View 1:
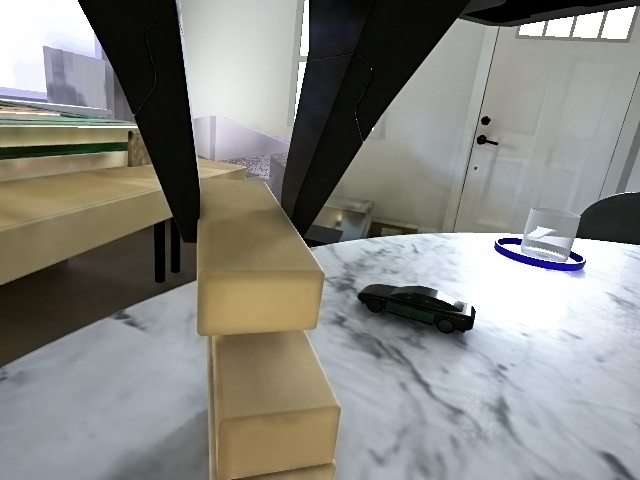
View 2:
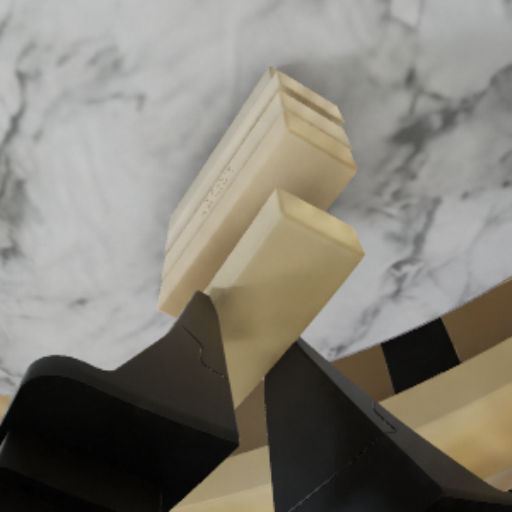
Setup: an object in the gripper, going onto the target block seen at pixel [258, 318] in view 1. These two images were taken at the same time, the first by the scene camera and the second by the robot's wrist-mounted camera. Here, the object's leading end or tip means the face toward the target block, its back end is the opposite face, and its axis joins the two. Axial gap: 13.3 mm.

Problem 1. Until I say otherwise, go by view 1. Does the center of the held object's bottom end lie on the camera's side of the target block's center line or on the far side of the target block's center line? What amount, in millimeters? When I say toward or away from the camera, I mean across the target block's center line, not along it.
Far side, 11 mm

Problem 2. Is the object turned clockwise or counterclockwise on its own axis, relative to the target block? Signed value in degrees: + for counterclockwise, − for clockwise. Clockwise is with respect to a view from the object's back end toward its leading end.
1

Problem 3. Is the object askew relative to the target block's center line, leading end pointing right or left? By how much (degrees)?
Left, 1°

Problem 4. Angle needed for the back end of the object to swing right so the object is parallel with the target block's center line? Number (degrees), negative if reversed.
-1

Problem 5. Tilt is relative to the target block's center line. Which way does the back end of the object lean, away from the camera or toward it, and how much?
Toward the camera, 4 degrees.

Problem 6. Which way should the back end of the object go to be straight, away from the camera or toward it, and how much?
Away from the camera, 4 degrees.
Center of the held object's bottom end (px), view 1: (241, 257)
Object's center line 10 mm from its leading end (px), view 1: (243, 224)
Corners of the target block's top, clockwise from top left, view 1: (210, 268), (277, 267), (345, 407), (217, 424)
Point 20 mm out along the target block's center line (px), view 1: (262, 249)
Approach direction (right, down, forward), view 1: [-0.10, 0.95, 0.29]
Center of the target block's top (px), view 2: (250, 247)
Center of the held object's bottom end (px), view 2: (240, 310)
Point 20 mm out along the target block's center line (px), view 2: (251, 292)
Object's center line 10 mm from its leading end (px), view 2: (241, 333)
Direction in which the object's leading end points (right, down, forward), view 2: [-0.03, -0.30, 0.95]
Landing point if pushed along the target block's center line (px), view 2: (240, 281)
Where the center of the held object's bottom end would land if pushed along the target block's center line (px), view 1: (239, 299)
